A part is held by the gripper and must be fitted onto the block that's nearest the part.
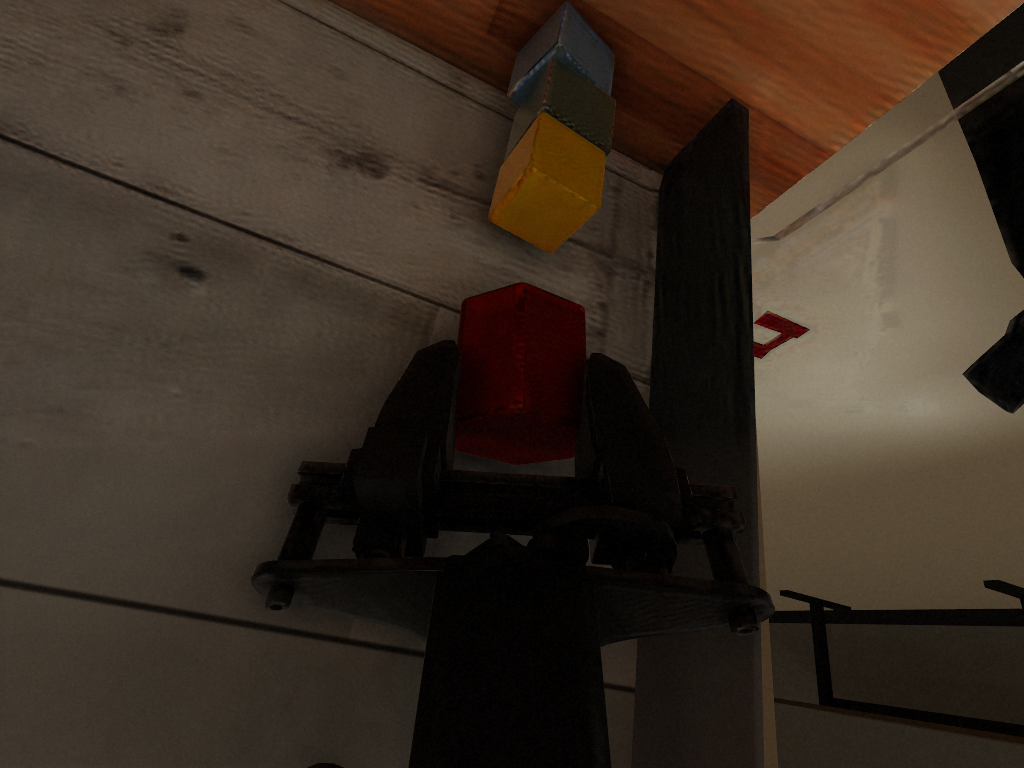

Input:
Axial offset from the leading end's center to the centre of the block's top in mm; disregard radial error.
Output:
42 mm
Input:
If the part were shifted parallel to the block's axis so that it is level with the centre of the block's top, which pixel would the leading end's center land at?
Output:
(539, 226)
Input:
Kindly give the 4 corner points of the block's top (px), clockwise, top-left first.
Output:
(528, 167), (599, 210), (552, 255), (487, 221)
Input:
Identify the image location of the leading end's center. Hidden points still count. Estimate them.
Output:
(521, 322)
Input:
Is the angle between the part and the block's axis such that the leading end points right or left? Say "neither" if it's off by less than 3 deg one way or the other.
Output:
Left
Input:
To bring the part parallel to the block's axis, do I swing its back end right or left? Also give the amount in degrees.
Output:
Left, 6 deg
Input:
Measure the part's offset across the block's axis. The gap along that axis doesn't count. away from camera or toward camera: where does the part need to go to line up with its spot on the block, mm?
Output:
toward camera, 5 mm
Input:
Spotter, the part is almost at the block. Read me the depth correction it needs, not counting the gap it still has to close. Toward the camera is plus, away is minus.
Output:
+5 mm
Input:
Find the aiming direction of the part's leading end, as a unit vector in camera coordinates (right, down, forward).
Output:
[0.04, -0.88, 0.47]
